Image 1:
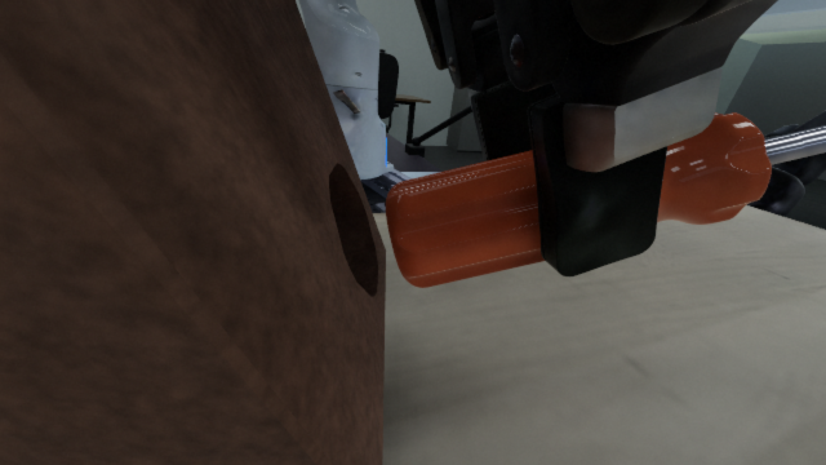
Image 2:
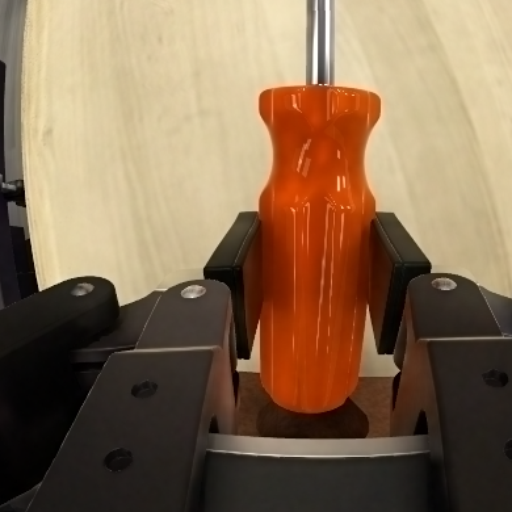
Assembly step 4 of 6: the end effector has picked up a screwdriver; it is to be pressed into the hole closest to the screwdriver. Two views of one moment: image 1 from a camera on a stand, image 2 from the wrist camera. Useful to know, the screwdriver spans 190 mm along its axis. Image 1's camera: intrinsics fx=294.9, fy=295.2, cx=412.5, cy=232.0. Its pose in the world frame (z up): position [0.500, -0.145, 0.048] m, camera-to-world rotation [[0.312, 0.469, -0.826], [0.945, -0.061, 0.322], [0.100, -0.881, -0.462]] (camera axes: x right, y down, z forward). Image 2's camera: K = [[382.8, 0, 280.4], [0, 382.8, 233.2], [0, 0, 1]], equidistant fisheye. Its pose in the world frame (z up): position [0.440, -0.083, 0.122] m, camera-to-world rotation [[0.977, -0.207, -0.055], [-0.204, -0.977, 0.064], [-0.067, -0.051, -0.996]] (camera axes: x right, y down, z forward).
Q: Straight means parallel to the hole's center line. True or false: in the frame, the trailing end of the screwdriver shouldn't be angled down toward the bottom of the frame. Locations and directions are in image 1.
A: True
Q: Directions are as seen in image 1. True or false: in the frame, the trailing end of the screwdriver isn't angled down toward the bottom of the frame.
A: False
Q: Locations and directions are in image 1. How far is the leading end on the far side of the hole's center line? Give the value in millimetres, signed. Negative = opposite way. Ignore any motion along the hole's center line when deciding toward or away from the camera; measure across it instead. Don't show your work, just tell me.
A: 4.6
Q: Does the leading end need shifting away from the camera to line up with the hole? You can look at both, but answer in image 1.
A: No
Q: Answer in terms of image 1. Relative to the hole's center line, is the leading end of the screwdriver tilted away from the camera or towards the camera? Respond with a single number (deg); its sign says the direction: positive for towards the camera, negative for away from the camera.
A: 1
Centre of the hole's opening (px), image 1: (357, 229)
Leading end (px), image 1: (394, 239)
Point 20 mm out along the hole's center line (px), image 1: (432, 209)
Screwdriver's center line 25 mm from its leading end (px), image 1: (484, 218)
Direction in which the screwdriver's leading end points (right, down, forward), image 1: [-0.97, 0.23, 0.03]
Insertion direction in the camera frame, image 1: [-0.96, 0.26, 0.06]
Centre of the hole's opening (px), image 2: (312, 422)
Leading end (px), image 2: (308, 390)
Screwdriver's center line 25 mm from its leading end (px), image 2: (312, 320)
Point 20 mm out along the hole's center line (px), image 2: (317, 373)
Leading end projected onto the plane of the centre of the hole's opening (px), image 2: (307, 408)
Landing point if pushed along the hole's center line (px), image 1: (366, 246)
